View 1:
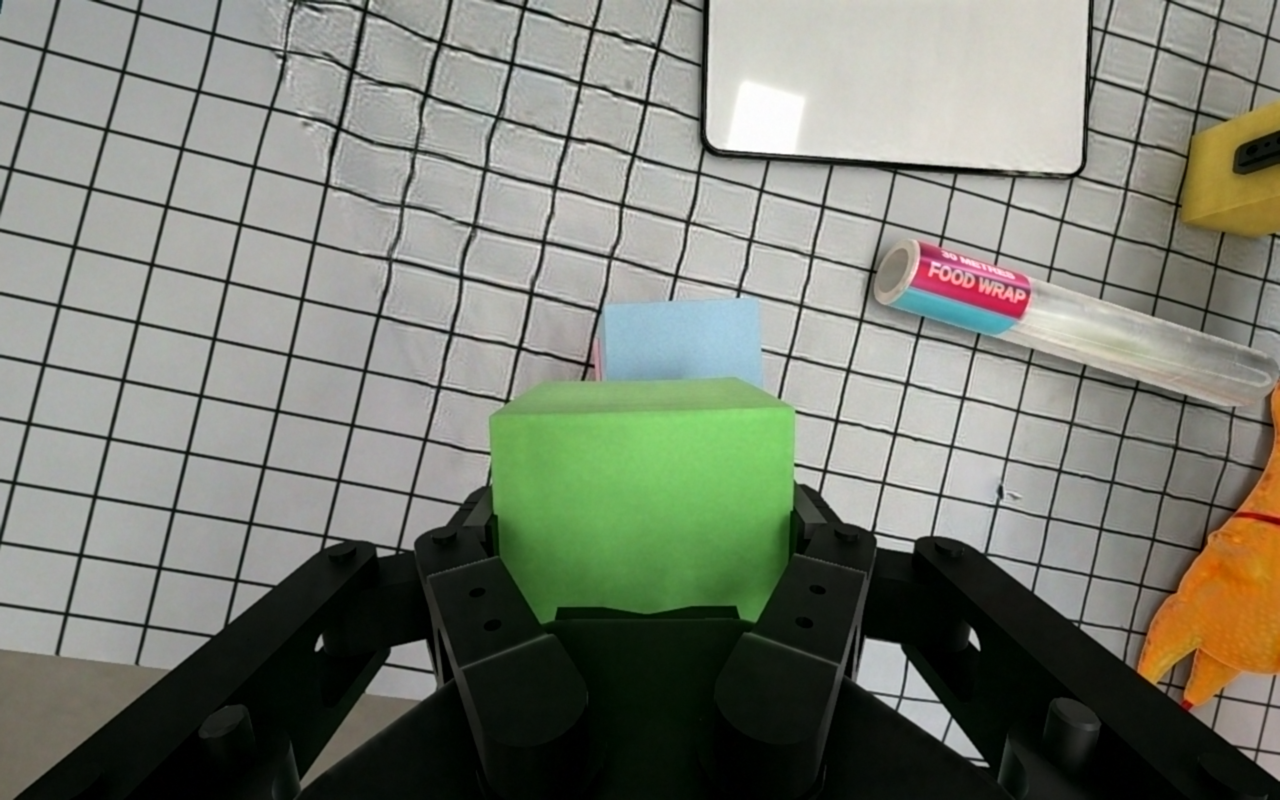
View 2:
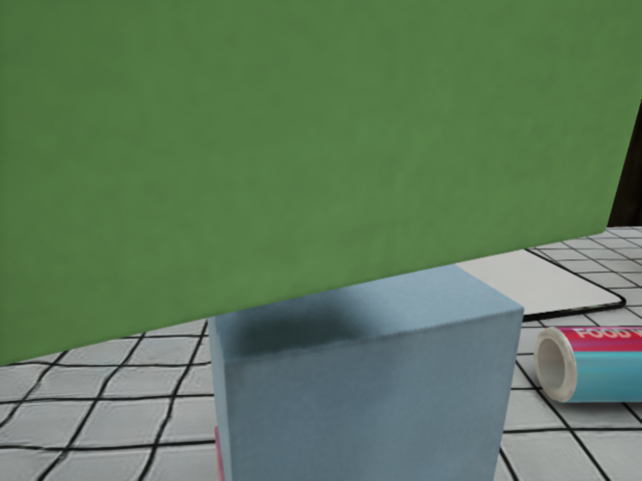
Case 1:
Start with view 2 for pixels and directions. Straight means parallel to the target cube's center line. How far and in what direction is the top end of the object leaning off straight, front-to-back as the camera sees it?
8° toward the camera
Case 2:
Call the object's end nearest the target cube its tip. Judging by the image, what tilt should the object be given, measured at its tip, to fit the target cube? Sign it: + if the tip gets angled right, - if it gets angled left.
-4°
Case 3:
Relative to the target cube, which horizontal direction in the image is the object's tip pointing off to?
Right
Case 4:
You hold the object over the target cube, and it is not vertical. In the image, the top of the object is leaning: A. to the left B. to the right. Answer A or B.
A
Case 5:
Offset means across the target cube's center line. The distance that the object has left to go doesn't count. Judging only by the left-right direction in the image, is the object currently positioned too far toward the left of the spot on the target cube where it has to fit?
Yes
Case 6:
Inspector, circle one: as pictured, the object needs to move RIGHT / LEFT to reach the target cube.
Right
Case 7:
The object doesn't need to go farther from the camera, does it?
Yes, it does.
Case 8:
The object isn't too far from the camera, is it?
No, it isn't.
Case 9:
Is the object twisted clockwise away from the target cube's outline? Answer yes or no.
Yes
